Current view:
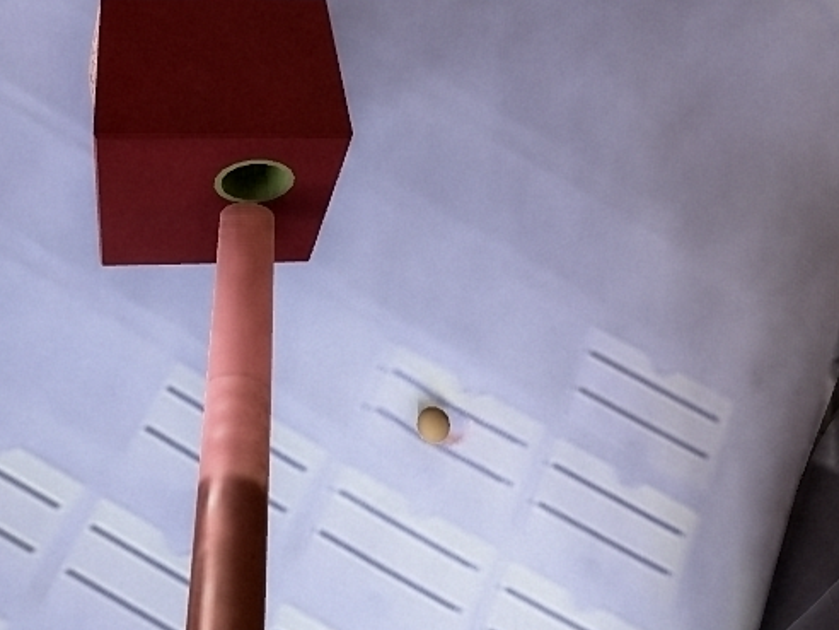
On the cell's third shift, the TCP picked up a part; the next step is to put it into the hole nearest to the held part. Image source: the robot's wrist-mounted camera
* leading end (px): (247,210)
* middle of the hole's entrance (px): (254,182)
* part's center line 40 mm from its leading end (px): (226,592)
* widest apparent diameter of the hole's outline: 66 px
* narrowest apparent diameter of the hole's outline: 35 px
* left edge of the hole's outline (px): (220,185)
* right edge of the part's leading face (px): (275,210)
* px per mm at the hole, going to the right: 8.2
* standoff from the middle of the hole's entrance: 1 mm
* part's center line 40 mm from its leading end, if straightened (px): (282,596)
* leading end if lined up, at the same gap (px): (255,191)
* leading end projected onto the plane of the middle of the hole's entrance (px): (246,201)

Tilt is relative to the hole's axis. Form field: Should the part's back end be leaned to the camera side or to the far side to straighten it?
The back end should be leaned 3° to the far side.

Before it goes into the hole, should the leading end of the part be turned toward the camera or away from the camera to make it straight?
toward

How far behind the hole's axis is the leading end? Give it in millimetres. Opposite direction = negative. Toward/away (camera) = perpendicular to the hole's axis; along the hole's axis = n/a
+4

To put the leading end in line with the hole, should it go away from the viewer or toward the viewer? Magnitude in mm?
toward, 4 mm

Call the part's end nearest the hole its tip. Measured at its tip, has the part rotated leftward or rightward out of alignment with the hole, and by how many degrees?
Rightward, 7°

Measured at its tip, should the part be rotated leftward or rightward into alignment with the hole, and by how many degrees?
Leftward, 7°
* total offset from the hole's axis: 4 mm
